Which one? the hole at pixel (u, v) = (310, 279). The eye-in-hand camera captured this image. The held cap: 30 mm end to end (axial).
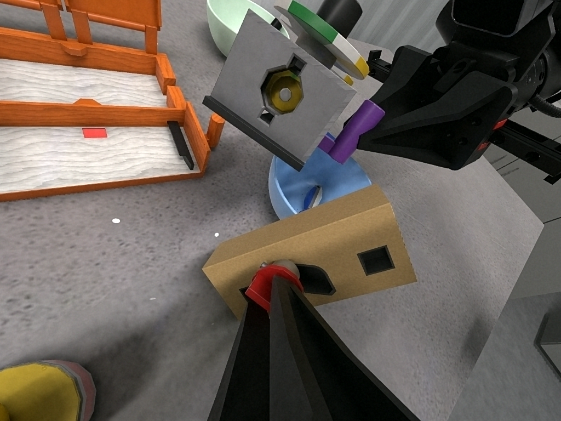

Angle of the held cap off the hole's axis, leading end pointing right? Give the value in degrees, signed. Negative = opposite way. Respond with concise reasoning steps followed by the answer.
Leading end at (286, 270)
30 mm back along its center line: (268, 306)
If it were straight, that would be at (277, 312)
The difference has a component of 10.0 px left
At about 2.22 px/mm, that's 10.0 / 2.22 = 4.5 mm
Its tail end leans asin(4.5 / 30) = 9° that way, so its leading end points right
=> +9
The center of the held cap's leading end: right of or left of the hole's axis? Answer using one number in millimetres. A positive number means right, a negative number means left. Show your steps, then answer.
Leading end at (286, 270), hole at (310, 279)
Gap along the axis ≈ 1.9 mm
Pushed straight in, it lands at (286, 268)
Its miss has a component of 24.8 px left
Scale that way ≈ 1.76 px/mm
Offset = 24.8 / 1.76 = 14.1 mm
=> -14.1
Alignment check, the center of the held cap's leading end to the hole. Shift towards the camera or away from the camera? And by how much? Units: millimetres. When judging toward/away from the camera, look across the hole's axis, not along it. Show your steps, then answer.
Leading end at (286, 270), hole at (310, 279)
Gap along the axis ≈ 1.9 mm
Pushed straight in, it lands at (286, 268)
Its miss has a component of 7.8 px towards the camera
Scale that way ≈ 1.39 px/mm
Offset = 7.8 / 1.39 = 5.6 mm
=> Away, 5.6 mm
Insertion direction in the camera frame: [0.15, -0.41, 0.90]
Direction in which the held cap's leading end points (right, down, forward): [0.29, -0.32, 0.90]
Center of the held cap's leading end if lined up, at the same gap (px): (310, 281)
